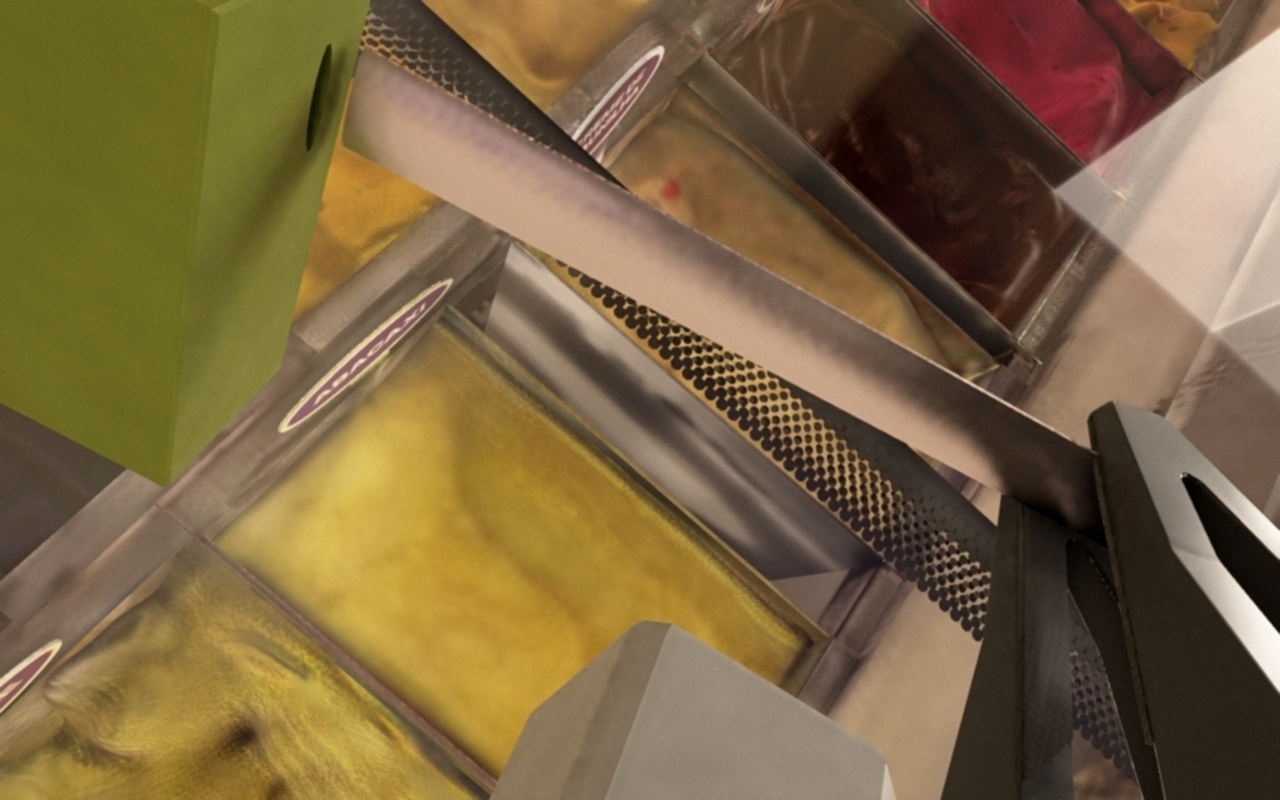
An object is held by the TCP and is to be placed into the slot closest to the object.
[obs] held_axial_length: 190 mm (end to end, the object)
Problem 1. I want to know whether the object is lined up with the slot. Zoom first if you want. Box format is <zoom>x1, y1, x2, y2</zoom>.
<zoom>250, 0, 830, 580</zoom>
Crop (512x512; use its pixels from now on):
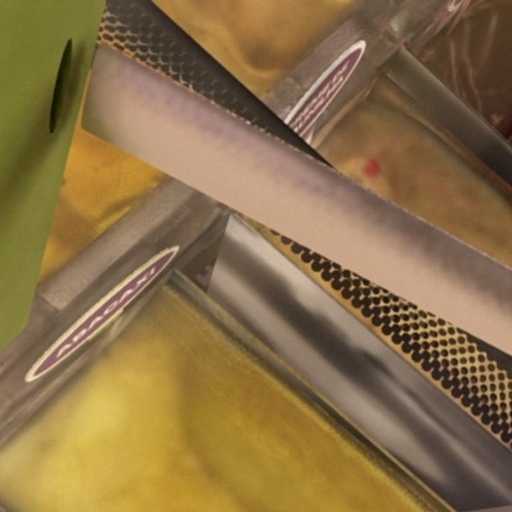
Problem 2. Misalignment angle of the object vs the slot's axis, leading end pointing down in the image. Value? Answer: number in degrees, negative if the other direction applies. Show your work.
Leading end at (90, 86)
50 mm back along its center line: (371, 238)
If it were straight, that would be at (364, 254)
The difference has a component of 17.5 px up in the image
At about 6.04 px/mm, that's 17.5 / 6.04 = 2.9 mm
Its rear end leans asin(2.9 / 50) = 3° that way, so its leading end points down in the image
So: 3
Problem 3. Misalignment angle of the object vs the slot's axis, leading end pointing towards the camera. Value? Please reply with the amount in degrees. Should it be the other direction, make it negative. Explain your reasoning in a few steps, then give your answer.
If it were straight, the object would be seen about 72° from end-on
It's seen about 76° from end-on
Its rear end leans 76 - 72 = 4° away from the camera, so its leading end points towards the camera
So: 4
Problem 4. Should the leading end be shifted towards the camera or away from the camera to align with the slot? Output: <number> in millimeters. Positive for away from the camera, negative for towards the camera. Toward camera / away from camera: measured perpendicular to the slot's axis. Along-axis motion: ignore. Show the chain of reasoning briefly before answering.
Leading end at (90, 86), slot at (60, 88)
Gap along the axis ≈ 2.3 mm
Pushed straight in, it lands at (77, 78)
Its miss has a component of 10.4 px away from the camera
Scale that way ≈ 2.49 px/mm
Offset = 10.4 / 2.49 = 4.2 mm
So: -4.2
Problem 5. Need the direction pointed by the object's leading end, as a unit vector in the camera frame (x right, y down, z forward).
[-0.88, -0.44, -0.20]
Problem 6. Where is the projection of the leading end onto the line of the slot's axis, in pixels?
(74, 96)
